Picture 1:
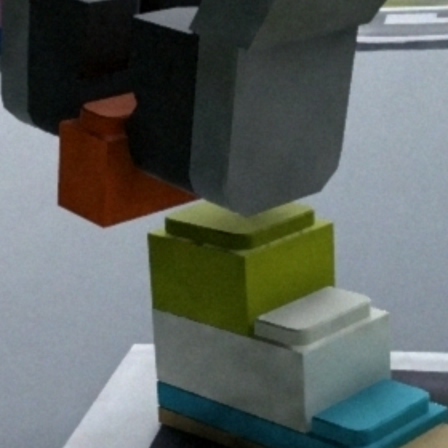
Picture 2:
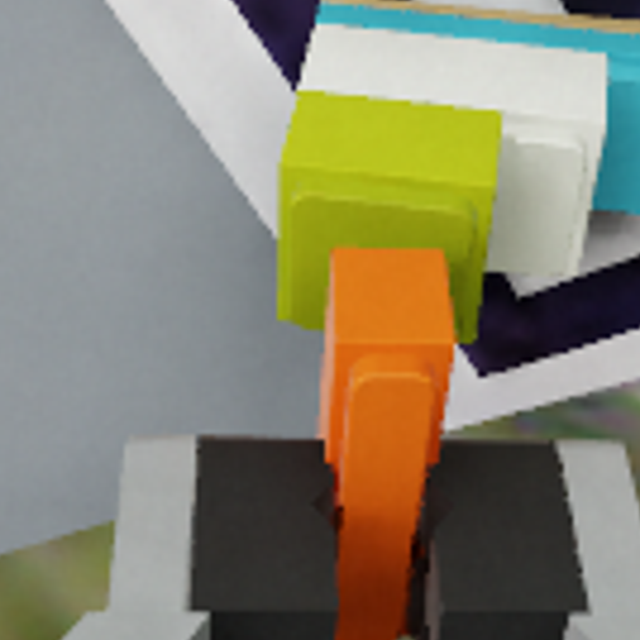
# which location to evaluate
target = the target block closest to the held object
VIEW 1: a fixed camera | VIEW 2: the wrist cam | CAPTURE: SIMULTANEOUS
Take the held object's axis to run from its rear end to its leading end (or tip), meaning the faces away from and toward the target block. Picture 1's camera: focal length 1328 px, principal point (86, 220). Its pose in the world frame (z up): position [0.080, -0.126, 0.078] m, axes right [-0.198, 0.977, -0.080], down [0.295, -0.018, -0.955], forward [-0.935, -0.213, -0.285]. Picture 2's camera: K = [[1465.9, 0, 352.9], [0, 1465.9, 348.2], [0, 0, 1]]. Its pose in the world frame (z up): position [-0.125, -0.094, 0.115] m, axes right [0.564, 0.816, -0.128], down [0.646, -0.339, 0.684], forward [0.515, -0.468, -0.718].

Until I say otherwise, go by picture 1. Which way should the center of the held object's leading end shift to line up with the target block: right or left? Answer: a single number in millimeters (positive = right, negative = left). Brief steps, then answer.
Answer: Leading end at (187, 186), target block at (238, 211)
Gap along the axis ≈ 5.4 mm
Pushed straight on, it lands at (189, 231)
Its miss has a component of 50.1 px left
Scale that way ≈ 8.63 px/mm
Offset = 50.1 / 8.63 = 5.8 mm
Answer: 5.8
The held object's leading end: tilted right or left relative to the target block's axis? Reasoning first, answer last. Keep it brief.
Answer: Leading end at (187, 186)
10 mm back along its center line: (193, 101)
If it were straight, that would be at (181, 99)
The difference has a component of 11.5 px right
At about 9.08 px/mm, that's 11.5 / 9.08 = 1.3 mm
Its rear end leans asin(1.3 / 10) = 7° that way, so its leading end points left
Answer: Left
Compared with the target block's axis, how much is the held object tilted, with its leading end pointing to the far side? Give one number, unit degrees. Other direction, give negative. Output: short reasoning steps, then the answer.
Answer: If it were straight, the held object would be seen about 75° from end-on
It's seen about 69° from end-on
Its rear end leans 75 - 69 = 6° to the near side, so its leading end points to the far side
Answer: 6
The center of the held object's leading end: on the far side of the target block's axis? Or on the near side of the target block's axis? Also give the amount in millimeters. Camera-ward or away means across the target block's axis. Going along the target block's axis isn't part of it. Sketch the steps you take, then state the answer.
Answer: Picture 1: leading end at (187, 186), target block at (238, 211)
Picture 2: leading end at (370, 409), target block at (377, 274)
Let g be the gap along the axis, d the offset away from picture 1's camera, and s the offset to the right in picture 1
s ≈ -5.8 mm
In picture 1 it looks 3.2 mm out along the axis: 0.96 g + 0.29 d + 0.01 s = 3.2
In picture 2 it looks 1.3 mm across the axis (right is positive): -0.75 d + 0.66 s = 1.3
Solving: g = 5.5 mm, d = -6.8 mm
Answer: 6.8 mm to the near side
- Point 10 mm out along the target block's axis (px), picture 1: (234, 129)
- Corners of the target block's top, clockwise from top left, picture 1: (156, 216), (235, 189), (322, 206), (242, 236)
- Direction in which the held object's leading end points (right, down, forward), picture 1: [-0.04, 0.92, 0.39]
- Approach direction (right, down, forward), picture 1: [0.08, 0.96, 0.28]
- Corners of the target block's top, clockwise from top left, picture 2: (287, 189), (480, 211), (461, 352), (284, 331)
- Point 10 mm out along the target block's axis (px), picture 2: (361, 367)
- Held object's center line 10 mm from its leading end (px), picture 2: (377, 509)
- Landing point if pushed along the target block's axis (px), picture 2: (379, 360)
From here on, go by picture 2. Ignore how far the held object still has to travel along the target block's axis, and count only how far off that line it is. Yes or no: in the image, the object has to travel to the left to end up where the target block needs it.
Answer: Yes
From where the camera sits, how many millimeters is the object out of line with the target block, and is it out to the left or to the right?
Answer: 1.2 mm, to the right
